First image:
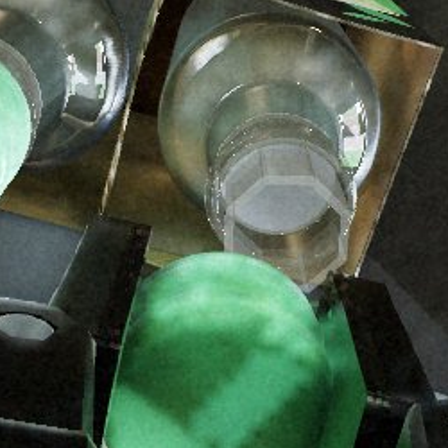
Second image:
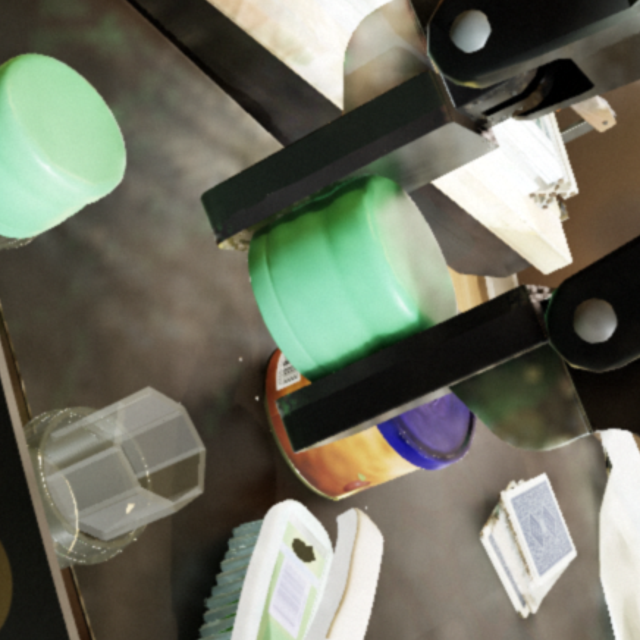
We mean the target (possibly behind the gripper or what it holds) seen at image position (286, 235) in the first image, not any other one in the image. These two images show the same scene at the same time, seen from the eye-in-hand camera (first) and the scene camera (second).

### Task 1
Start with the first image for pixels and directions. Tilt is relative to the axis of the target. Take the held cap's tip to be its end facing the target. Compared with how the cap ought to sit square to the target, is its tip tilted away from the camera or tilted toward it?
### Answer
Away from the camera
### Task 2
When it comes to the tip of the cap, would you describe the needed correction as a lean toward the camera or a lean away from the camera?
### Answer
Toward
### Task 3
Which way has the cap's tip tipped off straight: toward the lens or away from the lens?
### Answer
Away from the lens, by 4°.
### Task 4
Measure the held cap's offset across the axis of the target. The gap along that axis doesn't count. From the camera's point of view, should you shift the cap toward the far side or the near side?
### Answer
The near side
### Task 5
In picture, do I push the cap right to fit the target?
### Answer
Yes
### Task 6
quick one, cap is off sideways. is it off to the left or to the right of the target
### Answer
to the left
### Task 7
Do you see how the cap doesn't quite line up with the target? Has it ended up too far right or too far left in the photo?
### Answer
It's ended up too far left.
